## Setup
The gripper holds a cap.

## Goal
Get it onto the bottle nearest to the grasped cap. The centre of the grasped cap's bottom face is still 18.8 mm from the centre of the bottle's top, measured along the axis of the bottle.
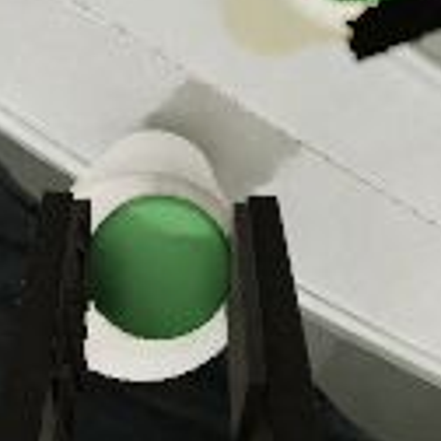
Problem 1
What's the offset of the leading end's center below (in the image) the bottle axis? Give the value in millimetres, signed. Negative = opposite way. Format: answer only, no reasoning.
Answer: -16.2
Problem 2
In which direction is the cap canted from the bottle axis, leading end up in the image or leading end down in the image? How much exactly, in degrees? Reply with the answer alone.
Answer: Down, 6°
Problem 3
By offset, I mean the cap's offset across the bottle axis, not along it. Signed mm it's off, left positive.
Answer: -4.7 mm
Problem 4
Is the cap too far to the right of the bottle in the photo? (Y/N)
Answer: Y
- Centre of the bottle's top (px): [140, 296]
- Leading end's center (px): [158, 255]
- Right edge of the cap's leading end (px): [224, 254]
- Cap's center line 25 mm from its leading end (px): [158, 269]
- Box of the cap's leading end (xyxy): [93, 191, 223, 318]
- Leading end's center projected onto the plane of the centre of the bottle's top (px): [158, 239]
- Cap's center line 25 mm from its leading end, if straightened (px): [158, 281]
